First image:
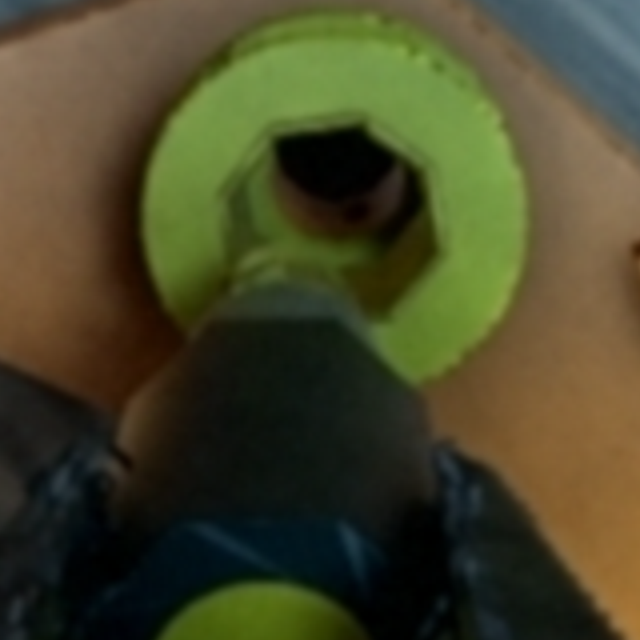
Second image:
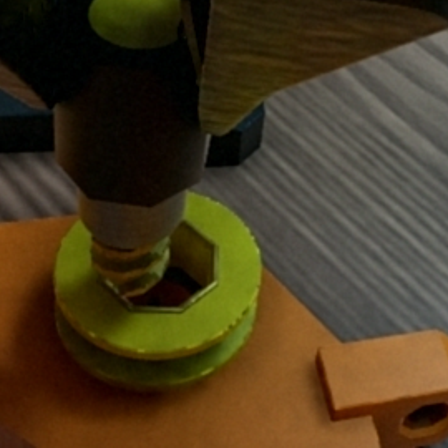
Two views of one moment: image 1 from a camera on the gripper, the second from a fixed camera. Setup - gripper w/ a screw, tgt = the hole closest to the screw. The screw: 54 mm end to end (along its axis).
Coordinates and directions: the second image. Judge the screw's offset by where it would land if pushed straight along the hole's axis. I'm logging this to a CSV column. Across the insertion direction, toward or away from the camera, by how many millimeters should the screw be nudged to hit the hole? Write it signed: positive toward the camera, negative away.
-4

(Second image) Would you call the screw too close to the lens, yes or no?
Yes

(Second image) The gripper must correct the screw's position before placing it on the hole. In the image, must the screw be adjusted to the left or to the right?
To the right

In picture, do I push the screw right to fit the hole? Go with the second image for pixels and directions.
Yes
